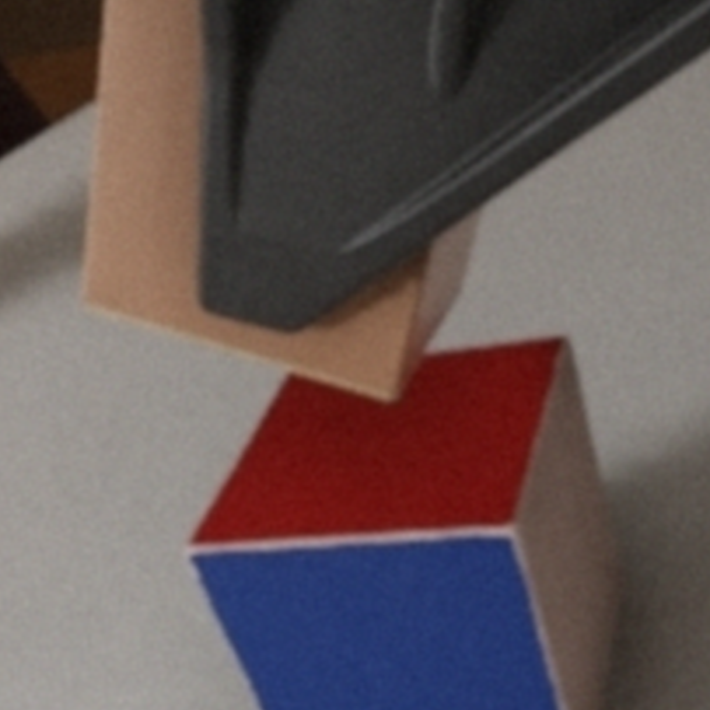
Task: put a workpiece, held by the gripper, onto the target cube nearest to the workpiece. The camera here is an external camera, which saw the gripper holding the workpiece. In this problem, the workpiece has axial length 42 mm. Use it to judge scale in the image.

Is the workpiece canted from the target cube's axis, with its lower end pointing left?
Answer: Yes
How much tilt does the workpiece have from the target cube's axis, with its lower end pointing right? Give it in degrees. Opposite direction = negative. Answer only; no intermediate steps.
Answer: -28
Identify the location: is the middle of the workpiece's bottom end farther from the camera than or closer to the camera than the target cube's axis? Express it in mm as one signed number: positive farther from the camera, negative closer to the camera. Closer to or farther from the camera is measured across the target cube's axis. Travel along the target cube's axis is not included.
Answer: 16
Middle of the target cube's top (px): (383, 436)
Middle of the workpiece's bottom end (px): (287, 306)
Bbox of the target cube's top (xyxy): [178, 330, 572, 550]
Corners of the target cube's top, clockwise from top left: (285, 368), (572, 330), (517, 529), (178, 550)
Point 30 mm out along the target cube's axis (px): (307, 208)
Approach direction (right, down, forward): [0.31, 0.78, 0.55]
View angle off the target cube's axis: 60°
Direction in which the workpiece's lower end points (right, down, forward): [-0.18, 0.83, 0.54]
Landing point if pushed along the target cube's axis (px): (319, 394)
